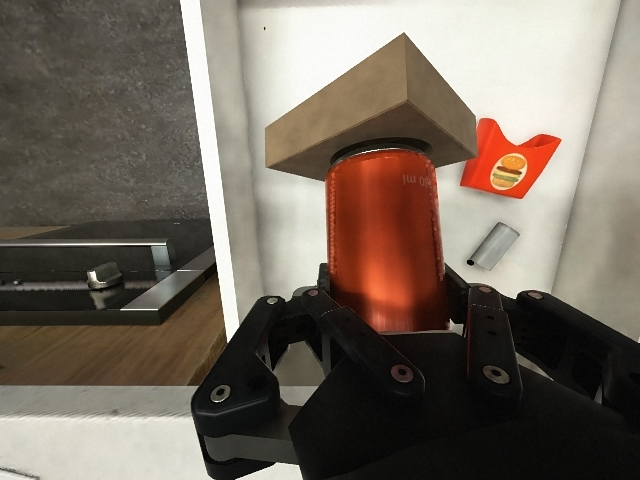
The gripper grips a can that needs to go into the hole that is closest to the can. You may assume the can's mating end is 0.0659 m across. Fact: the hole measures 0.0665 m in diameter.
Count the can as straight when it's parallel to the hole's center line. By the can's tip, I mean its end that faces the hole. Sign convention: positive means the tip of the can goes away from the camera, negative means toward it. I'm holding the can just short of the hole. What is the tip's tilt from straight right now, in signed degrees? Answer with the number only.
5

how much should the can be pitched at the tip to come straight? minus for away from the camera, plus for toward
+5°

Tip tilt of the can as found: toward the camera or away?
As found, the tip is tilted 5° away from the camera.

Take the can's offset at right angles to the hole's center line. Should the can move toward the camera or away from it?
away

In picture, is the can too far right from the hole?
No

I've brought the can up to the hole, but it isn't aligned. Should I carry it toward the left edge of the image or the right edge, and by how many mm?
The right edge, 1.8 mm

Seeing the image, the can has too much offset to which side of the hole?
The left
